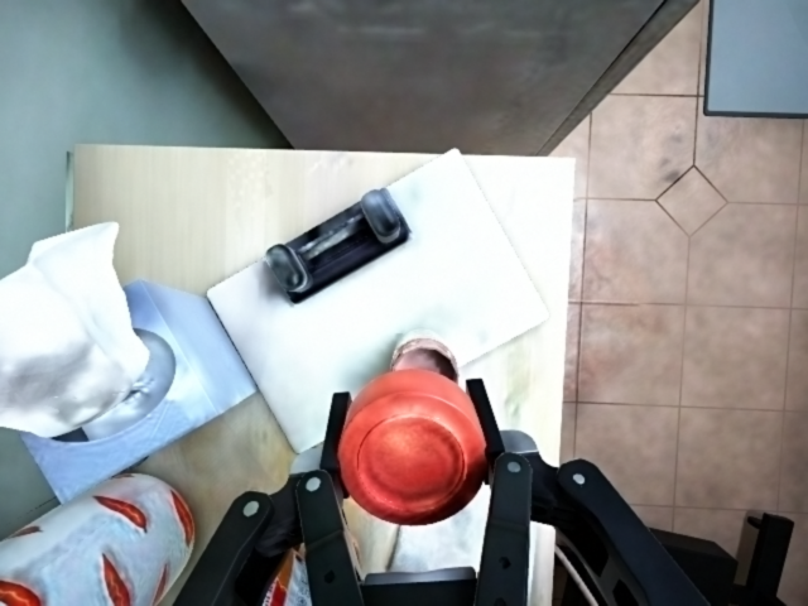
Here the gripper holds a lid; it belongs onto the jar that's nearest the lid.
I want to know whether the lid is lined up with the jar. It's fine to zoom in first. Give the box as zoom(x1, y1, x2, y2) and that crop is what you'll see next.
zoom(250, 346, 510, 606)
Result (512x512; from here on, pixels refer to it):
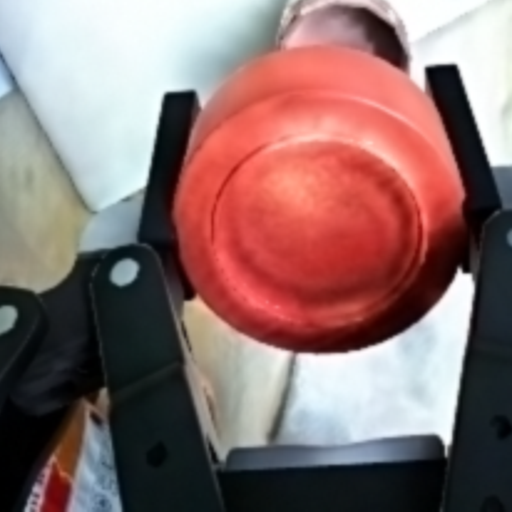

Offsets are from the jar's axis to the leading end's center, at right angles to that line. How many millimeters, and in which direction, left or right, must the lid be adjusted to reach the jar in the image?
9 mm, right

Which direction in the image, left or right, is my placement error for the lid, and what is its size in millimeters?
Left, 9 mm

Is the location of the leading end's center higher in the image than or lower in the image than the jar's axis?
Higher

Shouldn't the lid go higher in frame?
No

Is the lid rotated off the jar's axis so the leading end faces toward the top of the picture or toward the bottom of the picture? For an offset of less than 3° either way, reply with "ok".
Up

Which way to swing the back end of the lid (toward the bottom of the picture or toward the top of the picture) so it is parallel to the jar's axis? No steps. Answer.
Up

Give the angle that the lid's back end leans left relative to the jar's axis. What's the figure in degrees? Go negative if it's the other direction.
0

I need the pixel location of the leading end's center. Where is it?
(319, 170)

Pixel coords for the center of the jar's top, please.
(344, 67)

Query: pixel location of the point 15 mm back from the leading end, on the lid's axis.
(319, 214)

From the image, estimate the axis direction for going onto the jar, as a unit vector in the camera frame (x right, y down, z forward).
[0.02, -0.03, 1.00]

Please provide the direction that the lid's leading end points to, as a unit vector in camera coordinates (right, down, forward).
[0.02, -0.19, 0.98]

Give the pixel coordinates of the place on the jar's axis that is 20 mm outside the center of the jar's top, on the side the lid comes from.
(346, 81)

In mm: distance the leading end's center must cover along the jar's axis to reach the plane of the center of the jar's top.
Hard to tell when looking along the axis: about 102 to 129 mm. A side view would settle it.

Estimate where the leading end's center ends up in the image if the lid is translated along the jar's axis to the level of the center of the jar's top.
(319, 52)

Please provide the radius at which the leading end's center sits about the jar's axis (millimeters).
10 mm
